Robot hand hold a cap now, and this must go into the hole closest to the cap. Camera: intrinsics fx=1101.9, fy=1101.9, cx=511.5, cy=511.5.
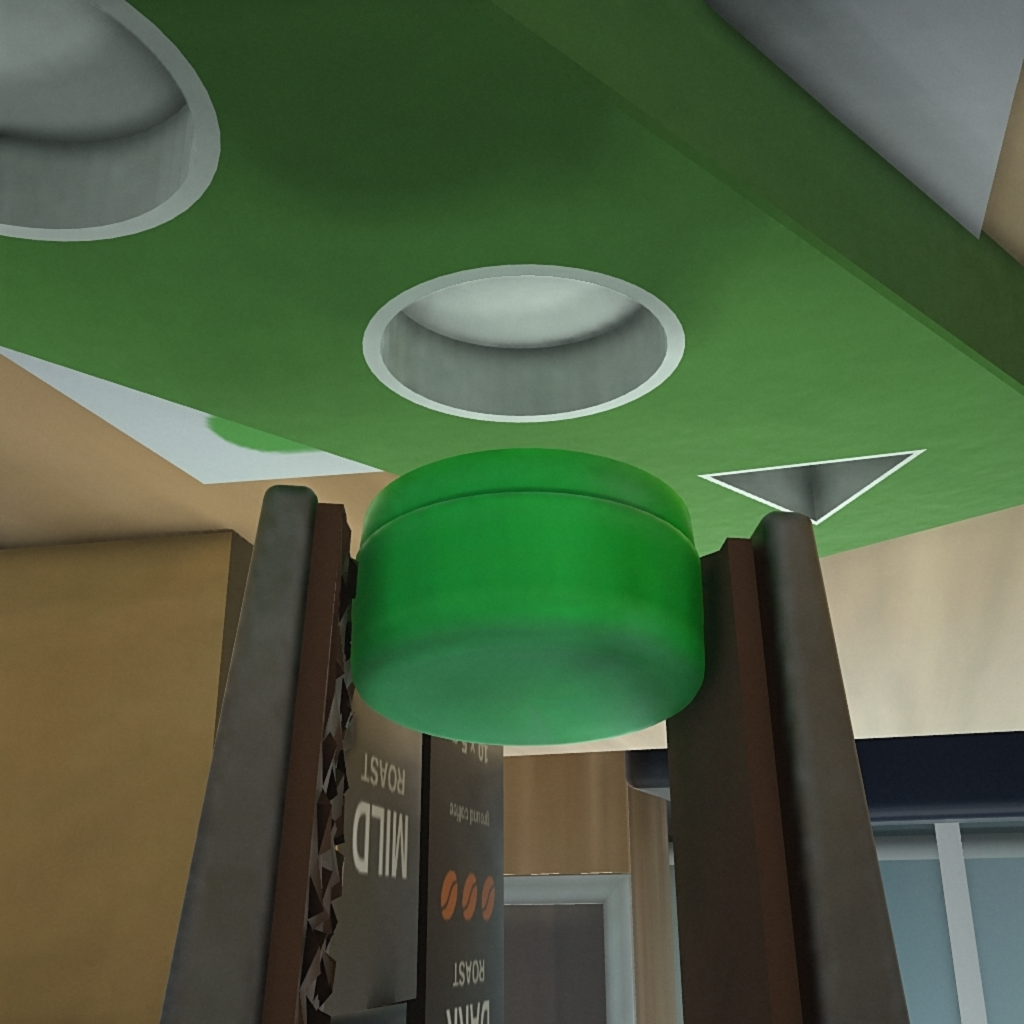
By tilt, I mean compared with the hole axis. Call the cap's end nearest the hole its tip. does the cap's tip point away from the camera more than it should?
yes
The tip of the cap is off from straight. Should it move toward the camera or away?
toward
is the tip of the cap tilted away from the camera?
yes
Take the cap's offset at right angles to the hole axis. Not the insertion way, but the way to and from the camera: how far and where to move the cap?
12.9 mm farther from the camera
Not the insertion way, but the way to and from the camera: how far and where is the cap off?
12.9 mm too close to the camera
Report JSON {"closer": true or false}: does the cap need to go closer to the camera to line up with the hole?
{"closer": false}
